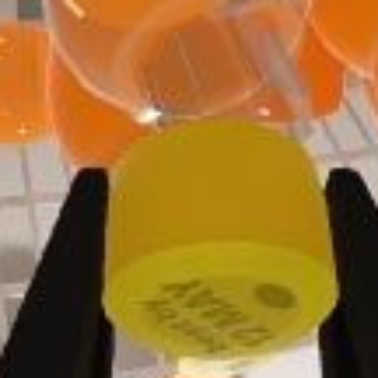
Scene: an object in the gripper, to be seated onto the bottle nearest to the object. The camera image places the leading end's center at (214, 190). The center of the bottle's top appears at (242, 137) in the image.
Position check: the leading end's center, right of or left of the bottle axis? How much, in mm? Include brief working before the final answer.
Leading end at (214, 190), bottle at (242, 137)
Gap along the axis ≈ 8.4 mm
Pushed straight on, it lands at (197, 144)
Its miss has a component of 44.3 px left
Scale that way ≈ 7.1 px/mm
Offset = 44.3 / 7.1 = 6.2 mm
Final answer: left, 6.2 mm
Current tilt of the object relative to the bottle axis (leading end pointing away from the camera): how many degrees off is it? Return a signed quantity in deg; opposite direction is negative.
+5
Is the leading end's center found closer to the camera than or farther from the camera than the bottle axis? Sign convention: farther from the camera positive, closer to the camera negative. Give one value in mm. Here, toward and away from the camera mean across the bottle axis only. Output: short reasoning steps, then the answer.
Leading end at (214, 190), bottle at (242, 137)
Gap along the axis ≈ 8.4 mm
Pushed straight on, it lands at (197, 144)
Its miss has a component of 9.8 px closer to the camera
Scale that way ≈ 4.41 px/mm
Offset = 9.8 / 4.41 = 2.2 mm
Final answer: -2.2
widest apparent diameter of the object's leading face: 209 px
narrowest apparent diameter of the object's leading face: 128 px
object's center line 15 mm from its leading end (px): (220, 287)
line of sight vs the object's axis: 52 degrees
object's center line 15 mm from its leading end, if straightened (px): (250, 283)
